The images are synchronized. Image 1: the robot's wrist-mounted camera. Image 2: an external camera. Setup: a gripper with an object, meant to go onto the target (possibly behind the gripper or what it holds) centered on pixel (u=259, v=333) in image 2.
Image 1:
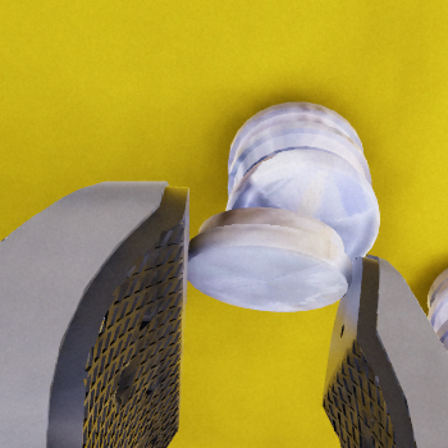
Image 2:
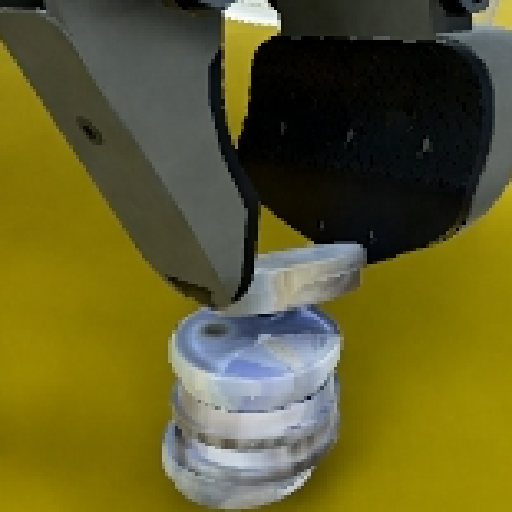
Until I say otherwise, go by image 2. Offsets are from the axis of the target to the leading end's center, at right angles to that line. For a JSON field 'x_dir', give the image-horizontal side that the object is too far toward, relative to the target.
right
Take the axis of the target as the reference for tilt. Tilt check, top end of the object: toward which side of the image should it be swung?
Right
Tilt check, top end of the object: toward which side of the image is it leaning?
Left
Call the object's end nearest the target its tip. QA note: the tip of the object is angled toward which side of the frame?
Right
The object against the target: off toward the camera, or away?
away
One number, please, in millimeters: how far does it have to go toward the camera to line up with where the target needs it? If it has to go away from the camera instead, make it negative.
+3.3 mm
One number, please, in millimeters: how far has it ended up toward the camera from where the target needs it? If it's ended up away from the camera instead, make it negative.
-3.3 mm
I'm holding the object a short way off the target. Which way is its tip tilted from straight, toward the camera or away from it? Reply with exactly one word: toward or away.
toward
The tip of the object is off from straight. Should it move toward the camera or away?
away
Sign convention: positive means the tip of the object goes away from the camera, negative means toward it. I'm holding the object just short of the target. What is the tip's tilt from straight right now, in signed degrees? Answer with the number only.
-21
